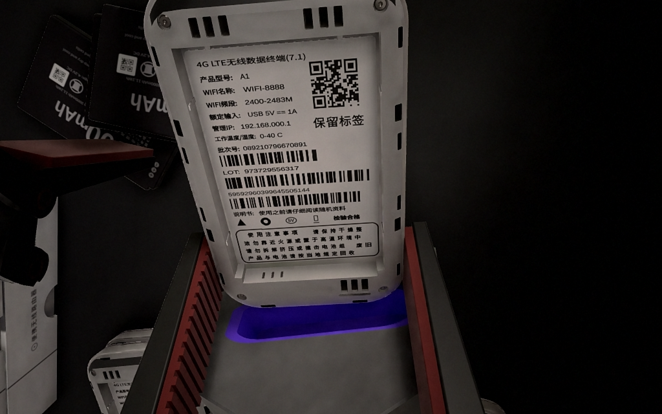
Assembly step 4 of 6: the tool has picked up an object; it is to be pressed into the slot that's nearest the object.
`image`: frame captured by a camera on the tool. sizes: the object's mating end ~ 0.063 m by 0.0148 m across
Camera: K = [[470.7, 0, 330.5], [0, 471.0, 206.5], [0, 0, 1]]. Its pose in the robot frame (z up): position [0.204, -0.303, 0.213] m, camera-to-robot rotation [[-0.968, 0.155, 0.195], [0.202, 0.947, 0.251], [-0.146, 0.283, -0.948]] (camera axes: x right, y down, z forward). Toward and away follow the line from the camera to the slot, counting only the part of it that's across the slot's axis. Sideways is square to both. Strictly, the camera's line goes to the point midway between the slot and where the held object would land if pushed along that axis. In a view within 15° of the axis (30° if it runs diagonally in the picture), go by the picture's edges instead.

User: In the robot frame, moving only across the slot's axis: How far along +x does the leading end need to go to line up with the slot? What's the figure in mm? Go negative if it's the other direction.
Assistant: -1.3
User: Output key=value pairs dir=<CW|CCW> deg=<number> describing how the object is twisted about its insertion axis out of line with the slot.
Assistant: dir=CCW deg=3
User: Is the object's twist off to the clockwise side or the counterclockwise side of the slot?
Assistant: counterclockwise
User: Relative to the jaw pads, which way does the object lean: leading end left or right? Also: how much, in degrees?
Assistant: 1° right
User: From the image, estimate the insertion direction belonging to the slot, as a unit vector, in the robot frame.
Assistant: [0.00, 0.90, -0.43]
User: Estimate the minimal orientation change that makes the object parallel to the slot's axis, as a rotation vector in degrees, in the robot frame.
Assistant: [-5, 4, 8]
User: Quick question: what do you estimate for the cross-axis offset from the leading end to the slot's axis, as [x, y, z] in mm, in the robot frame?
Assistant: [-1.3, 2.1, 4.4]
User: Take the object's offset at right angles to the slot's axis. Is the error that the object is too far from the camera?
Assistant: Yes
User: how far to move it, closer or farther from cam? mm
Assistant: closer, 5.0 mm
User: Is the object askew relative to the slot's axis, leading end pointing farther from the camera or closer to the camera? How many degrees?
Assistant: 1° closer
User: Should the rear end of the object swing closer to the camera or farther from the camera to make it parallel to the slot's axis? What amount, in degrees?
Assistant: 1° closer
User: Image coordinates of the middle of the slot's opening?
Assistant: (321, 314)
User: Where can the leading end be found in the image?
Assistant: (315, 296)
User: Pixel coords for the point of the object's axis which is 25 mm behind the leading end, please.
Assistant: (308, 244)
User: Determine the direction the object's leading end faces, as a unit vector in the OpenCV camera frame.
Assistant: [0.08, 0.80, 0.59]
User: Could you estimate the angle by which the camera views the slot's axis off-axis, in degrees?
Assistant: 39
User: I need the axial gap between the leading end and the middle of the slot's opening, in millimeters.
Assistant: 4.0
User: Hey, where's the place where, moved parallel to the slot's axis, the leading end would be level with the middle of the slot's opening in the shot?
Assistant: (318, 303)
